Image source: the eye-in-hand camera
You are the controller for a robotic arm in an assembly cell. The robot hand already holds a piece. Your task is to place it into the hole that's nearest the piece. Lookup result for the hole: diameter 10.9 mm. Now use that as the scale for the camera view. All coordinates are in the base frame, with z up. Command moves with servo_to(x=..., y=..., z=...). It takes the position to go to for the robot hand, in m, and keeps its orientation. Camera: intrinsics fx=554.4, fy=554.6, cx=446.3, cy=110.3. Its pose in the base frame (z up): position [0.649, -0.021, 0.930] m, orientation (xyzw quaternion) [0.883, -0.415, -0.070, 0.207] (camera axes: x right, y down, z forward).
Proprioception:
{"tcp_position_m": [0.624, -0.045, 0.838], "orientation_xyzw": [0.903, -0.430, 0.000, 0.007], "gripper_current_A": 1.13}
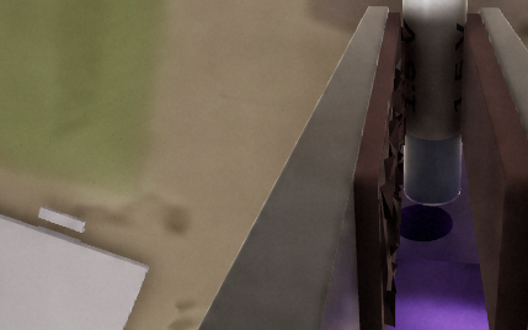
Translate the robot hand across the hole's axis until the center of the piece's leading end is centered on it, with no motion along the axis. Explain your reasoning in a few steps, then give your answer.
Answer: Now at [0.624, -0.045, 0.838]
Move by [-0.001, 0.001, 0.004]
x: 0.624 - 0.001 = 0.623
y: -0.045 + 0.001 = -0.044
z: 0.838 + 0.004 = 0.842
Answer: servo_to(x=0.623, y=-0.044, z=0.842)
